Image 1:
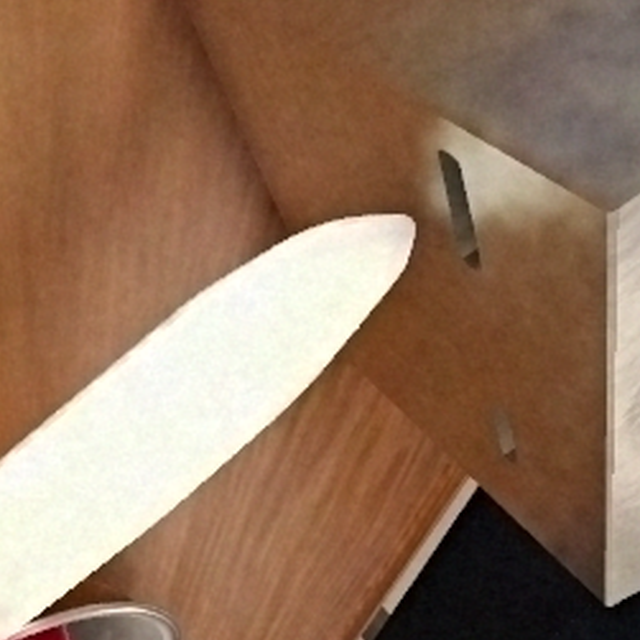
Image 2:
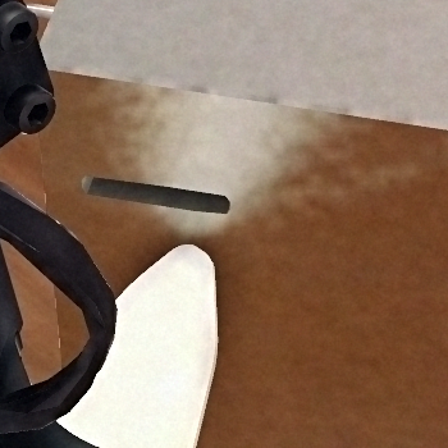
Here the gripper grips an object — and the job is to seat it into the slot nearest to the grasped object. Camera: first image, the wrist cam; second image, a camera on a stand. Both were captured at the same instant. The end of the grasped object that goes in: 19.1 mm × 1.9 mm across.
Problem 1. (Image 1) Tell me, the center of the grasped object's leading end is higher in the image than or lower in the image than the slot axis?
Higher
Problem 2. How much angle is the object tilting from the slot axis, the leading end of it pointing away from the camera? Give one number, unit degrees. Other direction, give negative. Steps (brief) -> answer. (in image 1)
If it were straight, the object would be seen about 74° from end-on
It's seen about 73° from end-on
Its rear end leans 74 - 73 = 1° nearer to the camera, so its leading end points further from the camera
Answer: 1
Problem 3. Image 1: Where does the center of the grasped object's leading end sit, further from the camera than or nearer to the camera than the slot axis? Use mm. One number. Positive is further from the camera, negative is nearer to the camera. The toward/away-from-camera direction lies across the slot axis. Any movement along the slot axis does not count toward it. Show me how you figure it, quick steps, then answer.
Image 1: leading end at (413, 222), slot at (461, 215)
Image 2: leading end at (188, 246), slot at (155, 195)
Let g be the gap along the axis, d the offset away from image 1's camera, and s the offset downward in image 1
s ≈ -2.9 mm
In image 1 it looks 4.3 mm out along the axis: 0.95 g + 0.31 d = 4.3
In image 2 it looks 6.8 mm across the axis (right is positive): 0.95 d + 0.33 s = 6.8
Solving: g = 1.9 mm, d = 8.2 mm
Answer: 8.2
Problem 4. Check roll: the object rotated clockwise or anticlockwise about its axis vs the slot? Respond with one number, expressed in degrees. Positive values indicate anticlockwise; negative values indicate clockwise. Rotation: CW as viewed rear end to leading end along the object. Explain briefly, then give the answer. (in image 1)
Across its leading end, its midline runs from (404, 206) to (421, 237)
Matched to the slot, that would run from (409, 209) to (416, 235)
So it's rolled about 21° anticlockwise
Answer: 21
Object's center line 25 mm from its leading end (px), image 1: (246, 349)
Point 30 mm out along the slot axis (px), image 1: (244, 378)
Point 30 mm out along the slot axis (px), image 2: (96, 351)
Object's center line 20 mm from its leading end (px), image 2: (149, 349)
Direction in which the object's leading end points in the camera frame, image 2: [0.23, -0.67, 0.71]
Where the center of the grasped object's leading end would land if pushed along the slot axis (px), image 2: (192, 236)
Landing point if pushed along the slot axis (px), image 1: (426, 212)
